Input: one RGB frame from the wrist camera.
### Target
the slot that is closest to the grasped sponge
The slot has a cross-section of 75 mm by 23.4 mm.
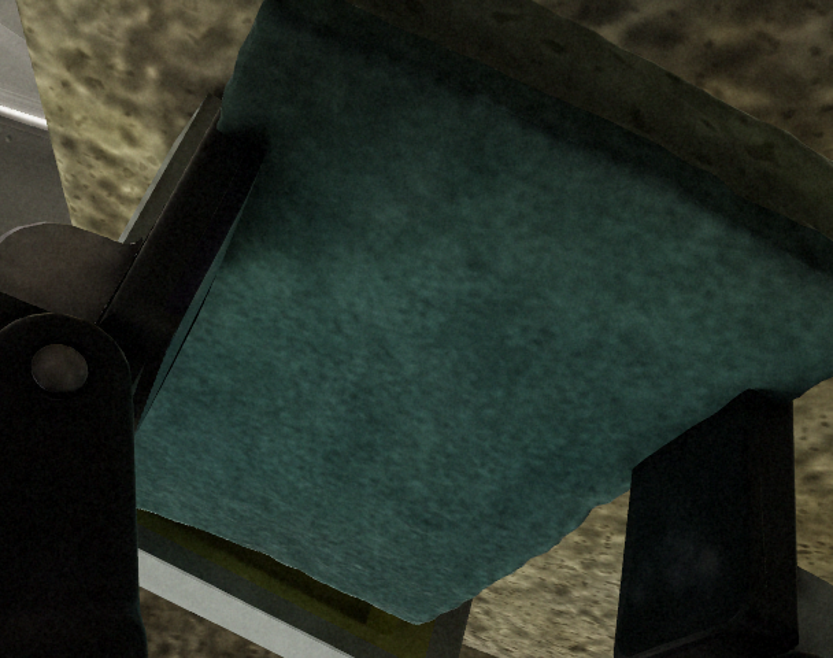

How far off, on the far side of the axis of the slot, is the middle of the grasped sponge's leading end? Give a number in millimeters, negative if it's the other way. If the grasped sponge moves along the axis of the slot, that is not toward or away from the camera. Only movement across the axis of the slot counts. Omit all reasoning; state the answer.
-3.9

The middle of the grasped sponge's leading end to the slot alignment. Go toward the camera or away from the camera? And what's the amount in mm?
Away, 3.9 mm

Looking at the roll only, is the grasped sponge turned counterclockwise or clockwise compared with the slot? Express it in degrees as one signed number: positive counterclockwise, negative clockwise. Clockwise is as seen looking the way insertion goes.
1

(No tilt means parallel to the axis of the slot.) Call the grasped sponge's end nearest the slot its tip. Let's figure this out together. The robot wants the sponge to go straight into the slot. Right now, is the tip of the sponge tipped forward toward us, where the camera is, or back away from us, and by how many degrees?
Back away from us, 3 degrees.

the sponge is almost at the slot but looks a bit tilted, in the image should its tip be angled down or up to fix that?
its tip should be angled up.

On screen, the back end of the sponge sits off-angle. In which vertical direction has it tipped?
Up

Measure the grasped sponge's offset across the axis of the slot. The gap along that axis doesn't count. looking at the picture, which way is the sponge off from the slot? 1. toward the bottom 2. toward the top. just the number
1

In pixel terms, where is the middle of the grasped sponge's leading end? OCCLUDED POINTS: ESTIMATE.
(271, 519)

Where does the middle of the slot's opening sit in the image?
(265, 511)

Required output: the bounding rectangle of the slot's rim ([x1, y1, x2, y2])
[87, 388, 417, 631]

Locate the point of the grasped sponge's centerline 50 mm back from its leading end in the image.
(369, 403)

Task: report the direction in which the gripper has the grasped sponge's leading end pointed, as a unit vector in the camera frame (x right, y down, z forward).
[-0.33, 0.52, 0.78]

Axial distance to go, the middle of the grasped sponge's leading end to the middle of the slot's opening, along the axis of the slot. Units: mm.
8.3 mm

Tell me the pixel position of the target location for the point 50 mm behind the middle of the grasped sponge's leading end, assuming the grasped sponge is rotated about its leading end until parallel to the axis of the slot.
(413, 463)

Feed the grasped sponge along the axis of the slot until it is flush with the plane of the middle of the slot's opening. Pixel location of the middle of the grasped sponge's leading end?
(253, 526)
